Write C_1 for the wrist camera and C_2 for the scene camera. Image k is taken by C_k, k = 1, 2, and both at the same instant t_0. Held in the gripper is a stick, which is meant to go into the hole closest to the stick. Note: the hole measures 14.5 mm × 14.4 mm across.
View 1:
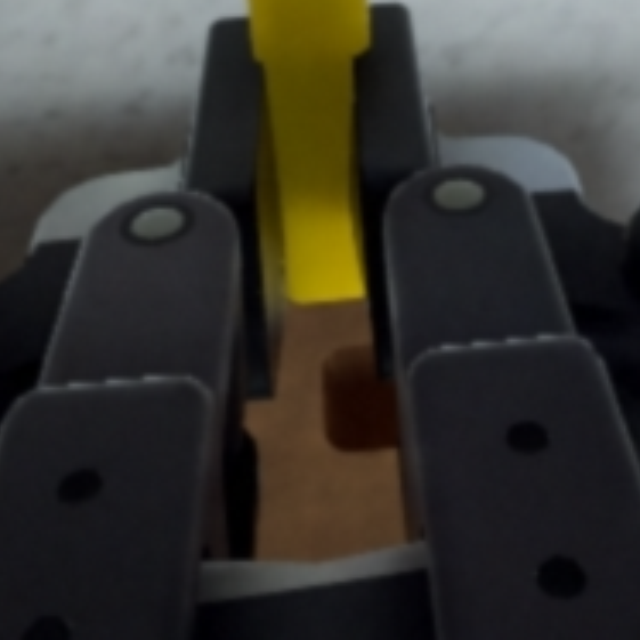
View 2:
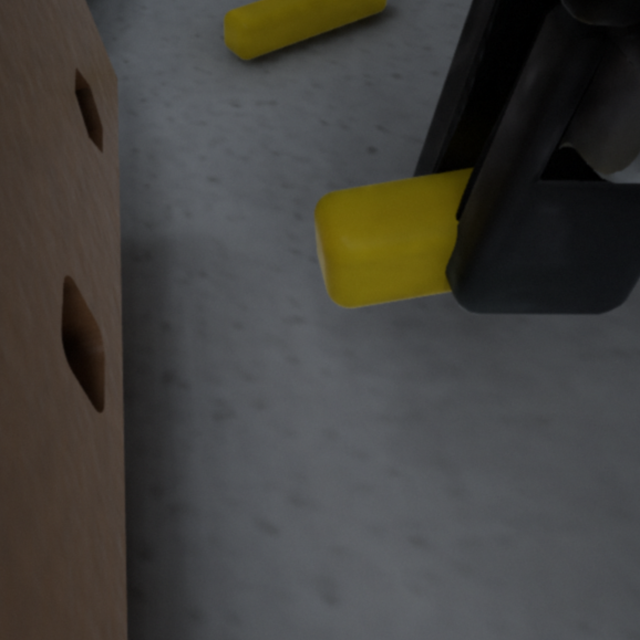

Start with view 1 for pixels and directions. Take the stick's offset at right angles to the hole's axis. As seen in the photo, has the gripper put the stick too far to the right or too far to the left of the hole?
It has put it too far to the left.

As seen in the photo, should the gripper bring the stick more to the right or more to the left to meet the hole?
It should bring it more to the right.

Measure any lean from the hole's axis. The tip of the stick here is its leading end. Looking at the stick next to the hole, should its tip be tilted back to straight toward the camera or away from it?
Its tip should be tilted back away from the camera.

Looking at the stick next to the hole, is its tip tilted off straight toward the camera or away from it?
Its tip is tilted off toward the camera.

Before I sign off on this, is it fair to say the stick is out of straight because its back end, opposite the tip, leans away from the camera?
Yes
